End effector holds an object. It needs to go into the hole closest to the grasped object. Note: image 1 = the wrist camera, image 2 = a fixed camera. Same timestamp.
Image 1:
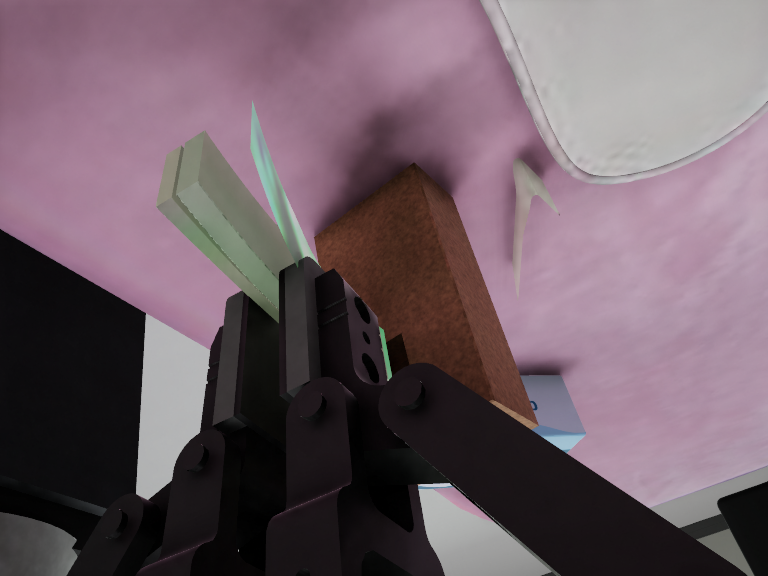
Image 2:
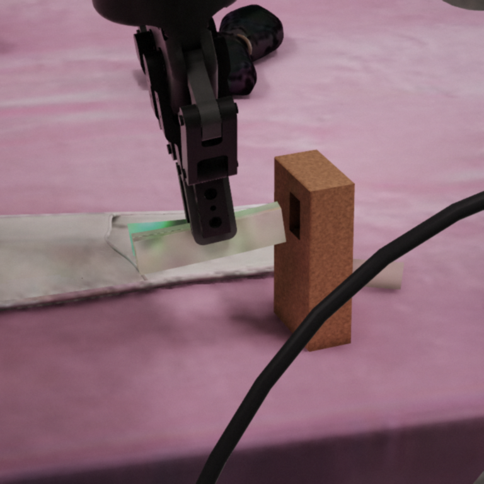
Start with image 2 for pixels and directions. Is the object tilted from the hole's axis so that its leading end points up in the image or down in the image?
up
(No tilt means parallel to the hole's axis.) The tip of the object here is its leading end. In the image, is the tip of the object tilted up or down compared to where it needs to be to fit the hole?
up
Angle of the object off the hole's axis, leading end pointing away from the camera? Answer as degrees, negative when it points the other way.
-13
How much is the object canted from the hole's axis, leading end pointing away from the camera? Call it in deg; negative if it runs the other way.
-13
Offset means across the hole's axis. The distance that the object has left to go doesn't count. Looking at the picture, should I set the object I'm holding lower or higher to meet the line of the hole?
higher
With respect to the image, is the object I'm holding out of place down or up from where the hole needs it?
down
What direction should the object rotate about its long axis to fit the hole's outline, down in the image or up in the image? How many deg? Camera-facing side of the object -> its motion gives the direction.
1° down
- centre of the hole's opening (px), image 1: (391, 375)
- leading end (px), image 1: (373, 362)
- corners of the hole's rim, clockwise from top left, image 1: (366, 354), (401, 332), (418, 399), (380, 420)
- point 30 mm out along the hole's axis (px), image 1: (318, 338)
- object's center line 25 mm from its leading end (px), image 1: (323, 310)
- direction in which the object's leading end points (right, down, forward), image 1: [0.48, 0.59, 0.65]
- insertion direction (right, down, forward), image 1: [0.62, 0.40, 0.68]
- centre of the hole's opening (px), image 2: (294, 215)
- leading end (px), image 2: (281, 221)
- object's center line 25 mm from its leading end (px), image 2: (233, 232)
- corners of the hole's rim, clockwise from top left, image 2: (289, 191), (300, 201), (299, 240), (289, 229)
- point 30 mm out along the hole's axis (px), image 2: (240, 225)
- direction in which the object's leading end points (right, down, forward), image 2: [0.97, -0.21, 0.11]
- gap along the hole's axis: 7.3 mm
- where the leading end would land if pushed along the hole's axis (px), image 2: (294, 219)
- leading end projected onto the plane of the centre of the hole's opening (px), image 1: (389, 370)
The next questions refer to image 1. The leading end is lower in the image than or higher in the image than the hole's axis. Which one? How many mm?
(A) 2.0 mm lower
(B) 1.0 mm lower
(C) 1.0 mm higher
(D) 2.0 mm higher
C
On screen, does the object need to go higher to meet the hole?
No
